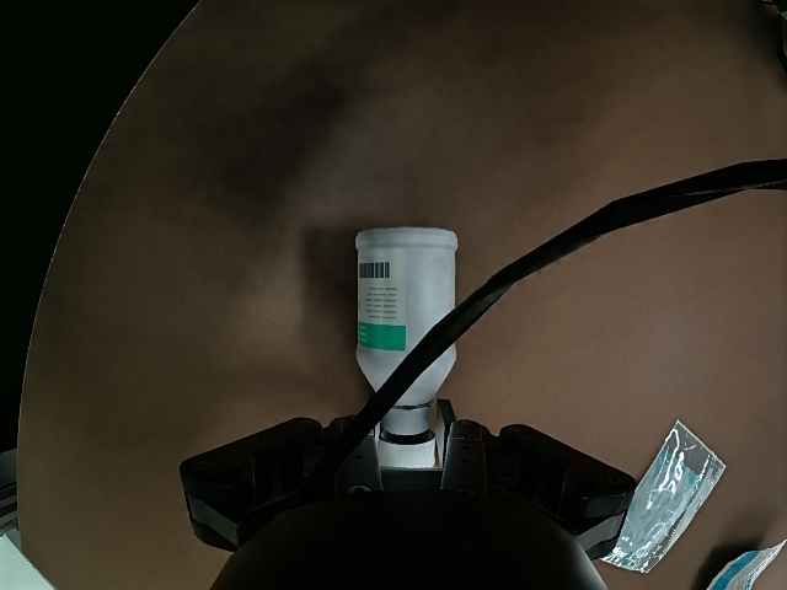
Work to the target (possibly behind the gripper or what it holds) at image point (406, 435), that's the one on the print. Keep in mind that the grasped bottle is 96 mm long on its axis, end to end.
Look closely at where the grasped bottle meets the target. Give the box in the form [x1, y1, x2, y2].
[270, 230, 540, 500]
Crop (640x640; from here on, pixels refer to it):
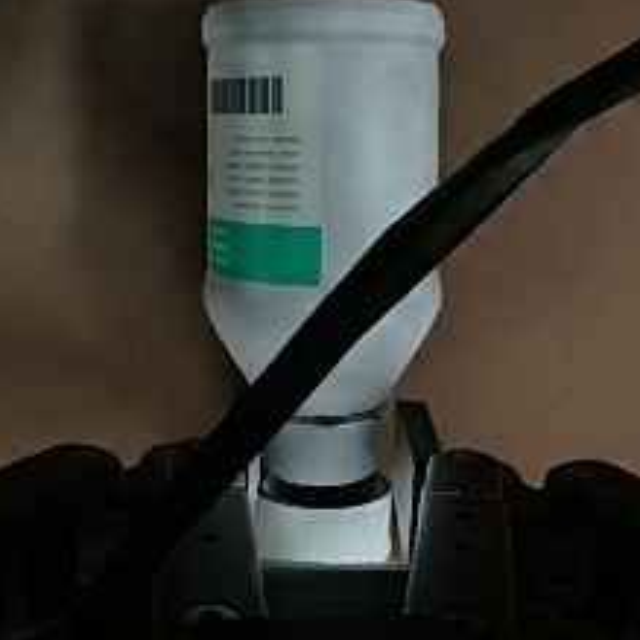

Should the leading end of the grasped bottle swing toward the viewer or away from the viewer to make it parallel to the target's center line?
Toward

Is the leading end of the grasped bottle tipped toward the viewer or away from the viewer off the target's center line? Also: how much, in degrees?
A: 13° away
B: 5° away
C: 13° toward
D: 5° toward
B

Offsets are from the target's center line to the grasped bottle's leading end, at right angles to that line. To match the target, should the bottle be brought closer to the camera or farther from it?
Farther

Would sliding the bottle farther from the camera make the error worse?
No

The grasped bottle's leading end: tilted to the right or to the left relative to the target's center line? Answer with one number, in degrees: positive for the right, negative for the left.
0

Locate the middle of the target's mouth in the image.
(322, 485)

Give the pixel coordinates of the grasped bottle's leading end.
(320, 465)

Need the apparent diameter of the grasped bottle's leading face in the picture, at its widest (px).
112 px

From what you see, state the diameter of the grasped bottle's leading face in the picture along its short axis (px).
42 px

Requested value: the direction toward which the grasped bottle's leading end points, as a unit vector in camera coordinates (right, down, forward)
[0.00, 1.00, 0.04]

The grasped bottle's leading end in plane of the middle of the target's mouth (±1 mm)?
No

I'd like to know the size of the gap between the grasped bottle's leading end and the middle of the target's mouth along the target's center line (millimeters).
6 mm

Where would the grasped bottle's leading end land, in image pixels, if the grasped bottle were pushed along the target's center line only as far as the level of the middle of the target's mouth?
(320, 490)
